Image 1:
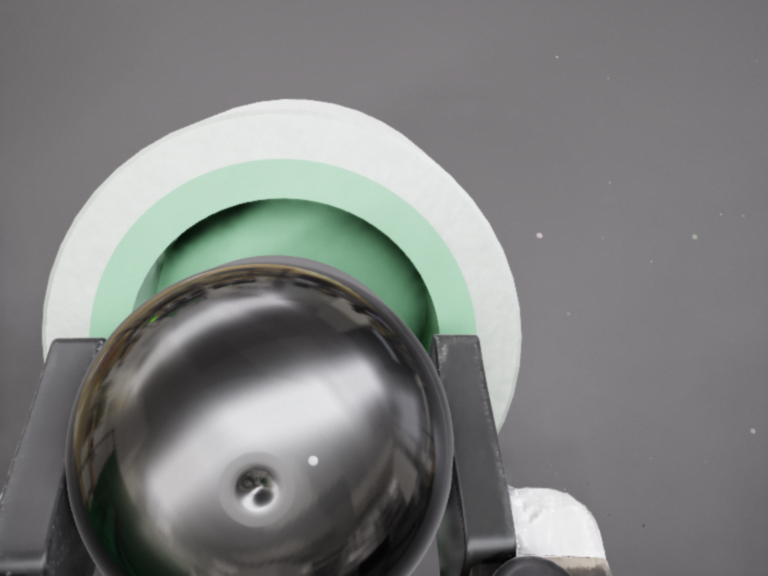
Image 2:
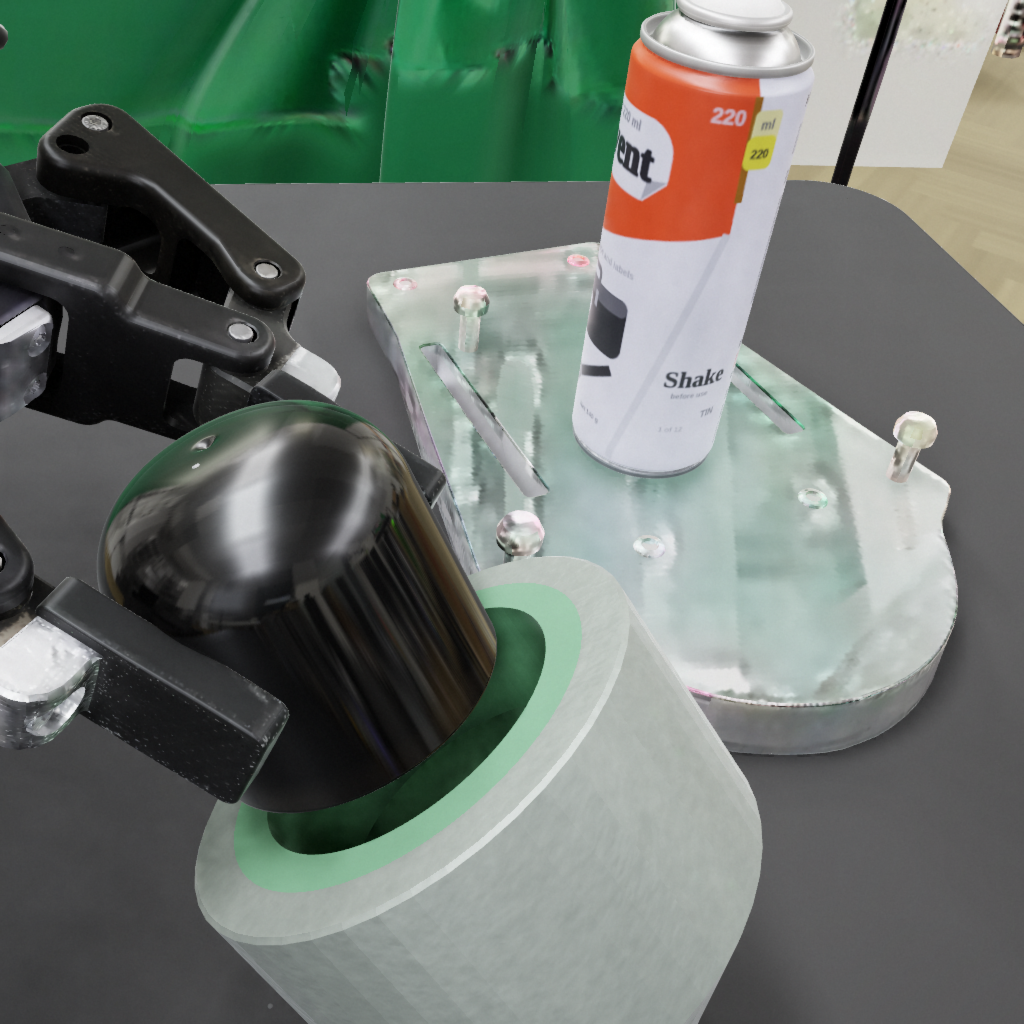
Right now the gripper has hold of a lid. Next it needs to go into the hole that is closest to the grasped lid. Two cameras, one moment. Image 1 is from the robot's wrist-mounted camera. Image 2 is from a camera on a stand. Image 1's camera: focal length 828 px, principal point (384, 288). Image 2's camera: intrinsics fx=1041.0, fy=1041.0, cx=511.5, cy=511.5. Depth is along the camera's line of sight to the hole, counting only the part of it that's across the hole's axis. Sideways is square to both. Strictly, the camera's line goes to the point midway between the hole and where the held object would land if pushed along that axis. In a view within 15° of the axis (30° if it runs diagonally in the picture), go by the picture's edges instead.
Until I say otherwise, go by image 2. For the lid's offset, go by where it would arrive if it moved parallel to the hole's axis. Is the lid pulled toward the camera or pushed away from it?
pushed
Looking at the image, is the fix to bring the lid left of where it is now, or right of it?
The fix is to bring it right.
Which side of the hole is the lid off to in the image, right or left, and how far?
Left, 3 mm
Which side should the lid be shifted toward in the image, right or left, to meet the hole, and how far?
Right, 3 mm
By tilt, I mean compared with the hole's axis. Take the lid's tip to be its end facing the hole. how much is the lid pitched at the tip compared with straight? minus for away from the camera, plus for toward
-10°
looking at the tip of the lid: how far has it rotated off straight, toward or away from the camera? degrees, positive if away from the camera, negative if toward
+10°
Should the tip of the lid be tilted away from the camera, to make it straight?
No
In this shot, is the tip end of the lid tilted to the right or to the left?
It's tilted to the left.
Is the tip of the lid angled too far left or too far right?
Too far left
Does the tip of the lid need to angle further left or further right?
Further right
